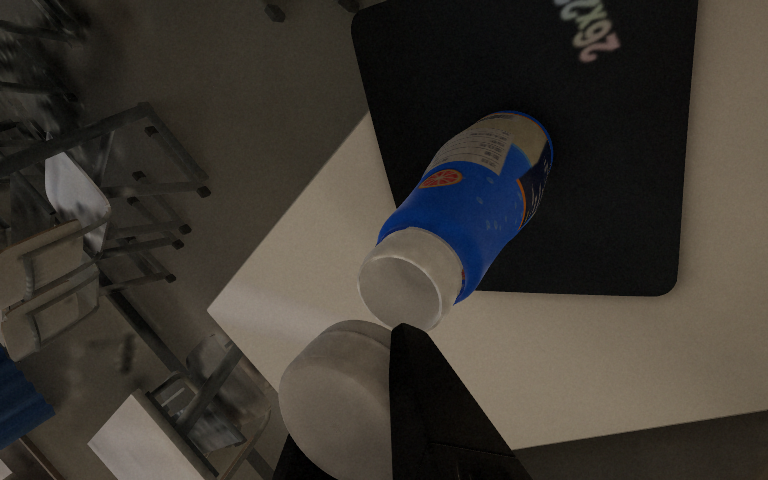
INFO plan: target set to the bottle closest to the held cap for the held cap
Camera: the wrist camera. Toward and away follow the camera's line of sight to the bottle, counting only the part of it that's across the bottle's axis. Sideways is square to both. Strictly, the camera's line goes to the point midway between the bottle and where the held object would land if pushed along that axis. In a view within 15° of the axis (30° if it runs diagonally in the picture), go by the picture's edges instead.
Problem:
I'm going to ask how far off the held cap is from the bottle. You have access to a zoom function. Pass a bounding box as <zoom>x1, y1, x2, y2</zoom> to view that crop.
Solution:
<zoom>230, 170, 490, 430</zoom>
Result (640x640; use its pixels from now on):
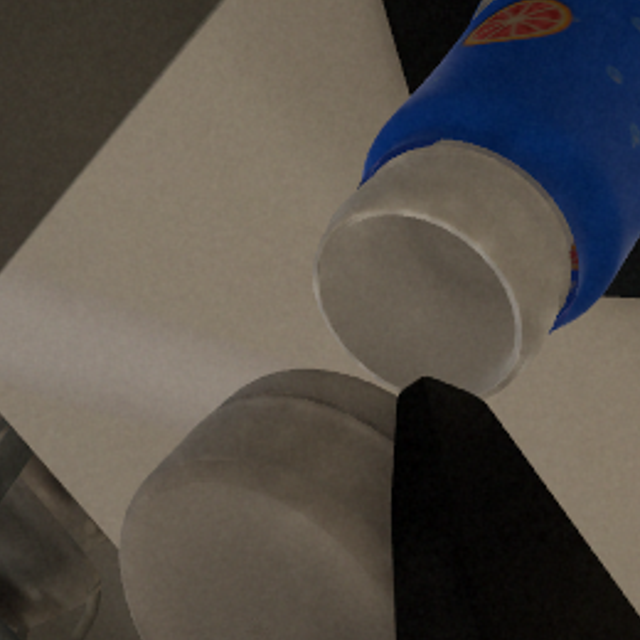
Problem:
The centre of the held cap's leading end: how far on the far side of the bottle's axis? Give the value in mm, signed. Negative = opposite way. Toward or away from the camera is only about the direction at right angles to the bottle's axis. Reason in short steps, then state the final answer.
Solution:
Leading end at [348, 513], bottle at [414, 307]
Gap along the axis ≈ 22.9 mm
Pushed straight on, it lands at [423, 398]
Its miss has a component of 67.3 px away from the camera
Scale that way ≈ 5.04 px/mm
Offset = 67.3 / 5.04 = 13.4 mm
=> 13.4
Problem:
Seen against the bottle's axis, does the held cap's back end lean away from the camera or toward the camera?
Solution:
toward
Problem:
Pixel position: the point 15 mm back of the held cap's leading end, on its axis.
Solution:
[285, 597]
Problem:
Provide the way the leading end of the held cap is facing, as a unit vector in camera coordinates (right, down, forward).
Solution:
[0.42, -0.28, 0.86]
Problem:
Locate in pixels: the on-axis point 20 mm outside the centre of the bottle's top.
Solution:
[344, 398]
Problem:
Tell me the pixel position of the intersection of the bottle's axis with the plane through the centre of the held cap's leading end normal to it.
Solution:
[332, 414]
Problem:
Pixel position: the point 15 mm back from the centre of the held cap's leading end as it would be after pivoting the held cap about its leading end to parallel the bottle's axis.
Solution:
[283, 611]
